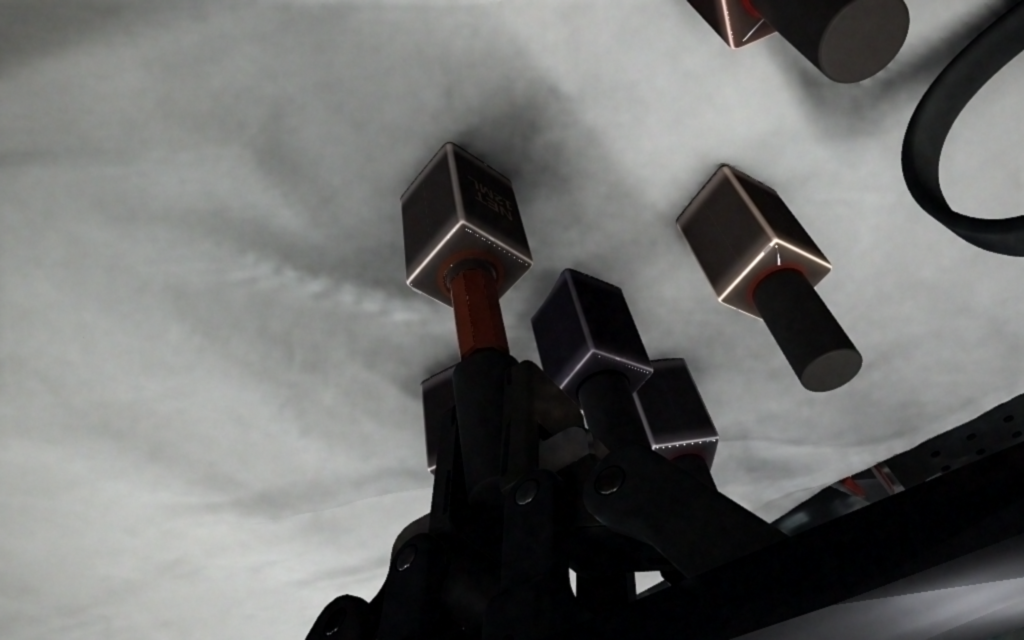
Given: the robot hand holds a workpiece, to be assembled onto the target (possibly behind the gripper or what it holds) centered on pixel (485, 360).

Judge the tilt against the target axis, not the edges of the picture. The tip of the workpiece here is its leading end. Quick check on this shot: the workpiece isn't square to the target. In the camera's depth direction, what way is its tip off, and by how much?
Toward the camera, 3°
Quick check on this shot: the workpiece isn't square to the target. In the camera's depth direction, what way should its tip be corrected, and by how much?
Away from the camera, 3°
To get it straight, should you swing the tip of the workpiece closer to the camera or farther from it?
farther
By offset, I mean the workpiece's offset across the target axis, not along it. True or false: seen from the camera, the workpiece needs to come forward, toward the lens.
True
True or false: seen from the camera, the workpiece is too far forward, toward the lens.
False
